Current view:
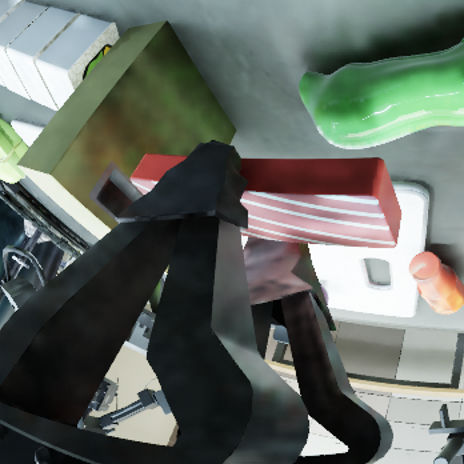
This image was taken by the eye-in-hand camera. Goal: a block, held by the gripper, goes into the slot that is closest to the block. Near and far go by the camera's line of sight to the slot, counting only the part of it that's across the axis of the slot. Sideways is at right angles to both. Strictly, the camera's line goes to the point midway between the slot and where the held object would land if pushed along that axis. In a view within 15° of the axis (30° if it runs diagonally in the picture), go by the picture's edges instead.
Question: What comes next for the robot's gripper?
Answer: Shift the block 7.8 mm toward the bottom of the picture and 5.3 mm away from the viewer. Then slide it straight in.
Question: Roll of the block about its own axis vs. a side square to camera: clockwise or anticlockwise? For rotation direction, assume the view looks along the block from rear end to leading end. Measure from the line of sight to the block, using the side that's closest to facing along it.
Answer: Clockwise
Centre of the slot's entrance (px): (129, 205)
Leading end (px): (158, 189)
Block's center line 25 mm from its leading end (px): (217, 197)
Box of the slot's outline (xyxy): [95, 168, 158, 240]
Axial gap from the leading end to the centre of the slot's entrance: 19.5 mm
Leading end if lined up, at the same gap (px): (166, 214)
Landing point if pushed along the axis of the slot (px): (121, 183)
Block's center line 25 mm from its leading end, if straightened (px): (218, 198)
